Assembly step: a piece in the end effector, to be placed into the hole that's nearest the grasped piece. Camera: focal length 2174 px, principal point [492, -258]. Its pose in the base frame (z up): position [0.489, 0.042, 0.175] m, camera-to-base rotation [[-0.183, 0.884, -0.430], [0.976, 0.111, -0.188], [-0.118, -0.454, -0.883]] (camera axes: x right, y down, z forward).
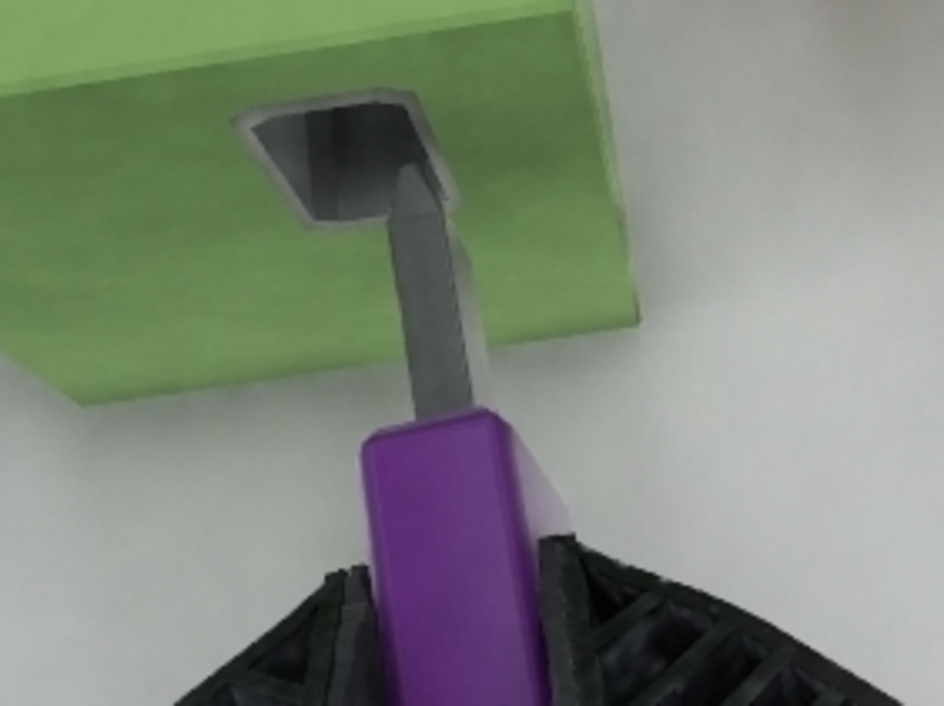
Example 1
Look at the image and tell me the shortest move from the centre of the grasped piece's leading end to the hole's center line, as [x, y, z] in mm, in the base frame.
[1.3, -4.2, -2.0]
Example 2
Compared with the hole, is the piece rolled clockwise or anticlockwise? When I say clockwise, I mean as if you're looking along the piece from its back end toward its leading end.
anticlockwise
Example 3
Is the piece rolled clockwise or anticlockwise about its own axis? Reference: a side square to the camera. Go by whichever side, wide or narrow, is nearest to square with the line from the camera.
anticlockwise
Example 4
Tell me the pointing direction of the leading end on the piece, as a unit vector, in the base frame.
[-0.93, -0.36, -0.08]
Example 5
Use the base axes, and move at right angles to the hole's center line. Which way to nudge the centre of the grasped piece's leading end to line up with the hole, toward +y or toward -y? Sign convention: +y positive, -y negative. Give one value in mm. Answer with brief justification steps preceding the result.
Move to the right ≈ -4.1 mm, along [-0.30, 0.95, -0.13]
Move away from the viewer ≈ 2.6 mm, along [0.04, -0.13, -0.99]
y: -4.1 × 0.95 + 2.6 × -0.13 = -4.2 mm
Final answer: -4.2
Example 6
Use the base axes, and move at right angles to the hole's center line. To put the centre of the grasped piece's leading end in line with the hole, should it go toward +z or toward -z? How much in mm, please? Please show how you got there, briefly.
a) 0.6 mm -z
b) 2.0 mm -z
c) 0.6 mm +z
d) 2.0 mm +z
Move to the right ≈ -4.1 mm, along [-0.30, 0.95, -0.13]
Move away from the viewer ≈ 2.6 mm, along [0.04, -0.13, -0.99]
z: -4.1 × -0.13 + 2.6 × -0.99 = -2.0 mm
Final answer: b
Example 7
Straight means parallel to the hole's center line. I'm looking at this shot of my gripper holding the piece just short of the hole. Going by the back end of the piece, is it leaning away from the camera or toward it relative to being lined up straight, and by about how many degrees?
Toward the camera, 5°
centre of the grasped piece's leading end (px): [420, 182]
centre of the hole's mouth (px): [355, 166]
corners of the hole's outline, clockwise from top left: [245, 120], [401, 97], [451, 205], [317, 225]
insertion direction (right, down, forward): [-0.12, -0.88, 0.47]
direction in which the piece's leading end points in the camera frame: [-0.17, -0.82, 0.54]
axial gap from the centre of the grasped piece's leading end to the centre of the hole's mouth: 2.3 mm
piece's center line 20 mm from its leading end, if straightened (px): [454, 506]
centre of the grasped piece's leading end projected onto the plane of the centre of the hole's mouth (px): [416, 147]
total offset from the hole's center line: 4.8 mm
